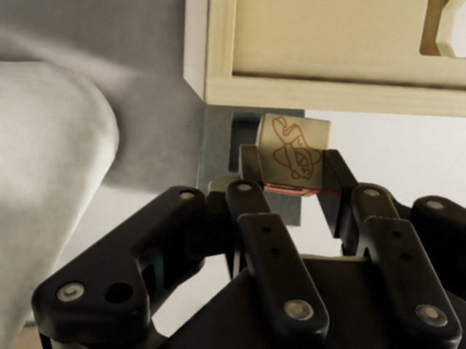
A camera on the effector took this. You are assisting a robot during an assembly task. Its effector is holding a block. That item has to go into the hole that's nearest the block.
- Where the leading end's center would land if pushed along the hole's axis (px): x=275, y=173
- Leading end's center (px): x=283, y=162
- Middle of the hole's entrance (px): x=260, y=143
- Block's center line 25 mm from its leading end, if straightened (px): x=291, y=152

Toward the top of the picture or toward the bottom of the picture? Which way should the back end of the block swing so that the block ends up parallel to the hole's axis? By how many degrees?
Up, 1°

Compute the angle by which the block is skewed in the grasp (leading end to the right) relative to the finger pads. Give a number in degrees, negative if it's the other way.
1
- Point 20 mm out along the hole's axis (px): x=263, y=134

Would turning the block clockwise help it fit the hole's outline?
No.

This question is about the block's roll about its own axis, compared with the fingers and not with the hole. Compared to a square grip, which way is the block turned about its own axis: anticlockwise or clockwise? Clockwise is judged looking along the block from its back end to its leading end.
Clockwise
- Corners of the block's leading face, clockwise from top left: x=257, y=128, x=317, y=137, x=309, y=197, x=249, y=188

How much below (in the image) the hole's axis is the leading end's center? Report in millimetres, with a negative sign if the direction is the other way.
18.1

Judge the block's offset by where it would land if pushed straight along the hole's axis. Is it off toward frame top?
No
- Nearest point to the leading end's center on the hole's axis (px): x=265, y=127
